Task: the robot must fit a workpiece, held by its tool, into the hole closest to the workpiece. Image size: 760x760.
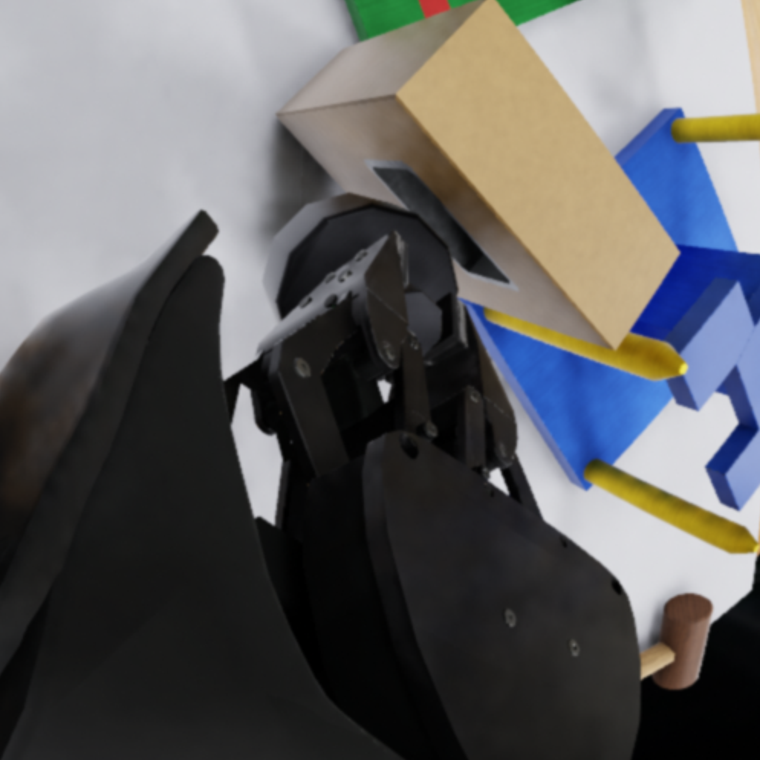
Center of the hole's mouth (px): (440, 225)
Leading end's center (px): (418, 223)
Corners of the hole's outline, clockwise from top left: (370, 166), (409, 169), (513, 285), (465, 271)
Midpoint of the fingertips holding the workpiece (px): (397, 294)
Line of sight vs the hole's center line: 75°
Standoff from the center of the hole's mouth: 4.5 mm
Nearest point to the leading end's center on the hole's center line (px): (432, 235)
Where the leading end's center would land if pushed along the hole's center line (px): (427, 214)
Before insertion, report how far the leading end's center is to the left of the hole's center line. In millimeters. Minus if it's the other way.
6.1
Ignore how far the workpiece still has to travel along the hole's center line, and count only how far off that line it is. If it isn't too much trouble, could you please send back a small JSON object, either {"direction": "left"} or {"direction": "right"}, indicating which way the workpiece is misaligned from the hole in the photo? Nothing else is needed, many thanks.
{"direction": "left"}
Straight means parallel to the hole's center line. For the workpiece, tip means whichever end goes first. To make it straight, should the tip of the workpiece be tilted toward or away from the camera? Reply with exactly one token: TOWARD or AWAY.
AWAY
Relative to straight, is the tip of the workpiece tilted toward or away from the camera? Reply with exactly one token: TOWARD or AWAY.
TOWARD
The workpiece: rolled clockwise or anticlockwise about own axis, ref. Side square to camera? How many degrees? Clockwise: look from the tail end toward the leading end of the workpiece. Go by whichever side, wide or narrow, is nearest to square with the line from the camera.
22° clockwise
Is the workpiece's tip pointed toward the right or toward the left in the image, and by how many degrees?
Toward the right, 2°
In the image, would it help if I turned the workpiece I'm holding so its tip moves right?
No
